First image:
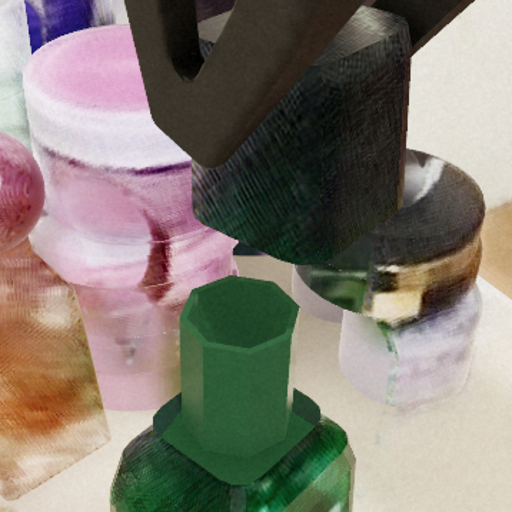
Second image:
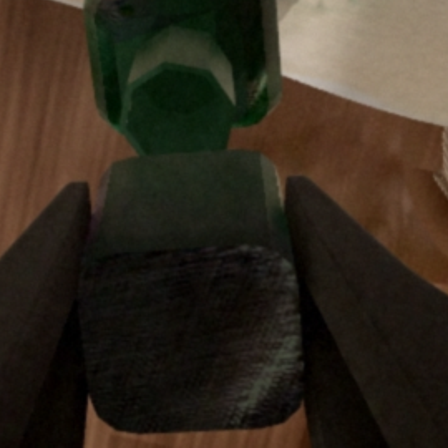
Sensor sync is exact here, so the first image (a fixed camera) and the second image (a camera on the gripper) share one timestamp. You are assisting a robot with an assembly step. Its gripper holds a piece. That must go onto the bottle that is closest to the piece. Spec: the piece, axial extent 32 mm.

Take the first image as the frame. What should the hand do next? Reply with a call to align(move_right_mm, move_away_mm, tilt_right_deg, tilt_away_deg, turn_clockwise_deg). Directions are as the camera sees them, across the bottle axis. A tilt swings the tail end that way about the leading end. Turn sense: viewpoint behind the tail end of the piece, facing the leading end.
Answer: align(-9.7, 4.2, 3, -3, 0)
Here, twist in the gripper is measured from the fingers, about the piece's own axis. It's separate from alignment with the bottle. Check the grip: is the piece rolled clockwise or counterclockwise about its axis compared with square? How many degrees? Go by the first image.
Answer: counterclockwise, 3°
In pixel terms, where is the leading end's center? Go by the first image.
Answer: (298, 205)
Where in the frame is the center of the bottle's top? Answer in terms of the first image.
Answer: (240, 312)
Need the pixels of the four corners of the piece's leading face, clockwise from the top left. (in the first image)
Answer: (177, 212), (289, 151), (415, 198), (309, 274)
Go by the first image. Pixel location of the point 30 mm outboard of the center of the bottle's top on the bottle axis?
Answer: (243, 183)
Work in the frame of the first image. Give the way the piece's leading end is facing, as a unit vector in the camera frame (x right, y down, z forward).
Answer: [0.00, 0.83, 0.56]
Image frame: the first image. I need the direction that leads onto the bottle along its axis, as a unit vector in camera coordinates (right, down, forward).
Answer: [-0.05, 0.80, 0.60]
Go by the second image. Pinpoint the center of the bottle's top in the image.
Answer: (176, 117)
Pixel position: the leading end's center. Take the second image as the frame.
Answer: (193, 234)
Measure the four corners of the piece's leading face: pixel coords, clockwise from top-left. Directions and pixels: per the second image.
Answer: (94, 159), (277, 146), (288, 306), (113, 316)
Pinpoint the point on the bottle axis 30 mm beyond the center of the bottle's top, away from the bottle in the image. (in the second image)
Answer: (170, 183)
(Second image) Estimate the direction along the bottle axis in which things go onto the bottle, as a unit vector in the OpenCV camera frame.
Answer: [0.07, -0.27, 0.96]
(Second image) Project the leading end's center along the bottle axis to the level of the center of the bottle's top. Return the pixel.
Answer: (195, 163)
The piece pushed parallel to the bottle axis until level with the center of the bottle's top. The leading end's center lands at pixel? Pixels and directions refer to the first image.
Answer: (289, 328)
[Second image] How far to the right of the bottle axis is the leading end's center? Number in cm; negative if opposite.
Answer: 0.43
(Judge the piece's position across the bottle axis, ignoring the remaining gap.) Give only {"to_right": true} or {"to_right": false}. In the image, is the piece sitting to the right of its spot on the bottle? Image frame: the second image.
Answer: {"to_right": true}
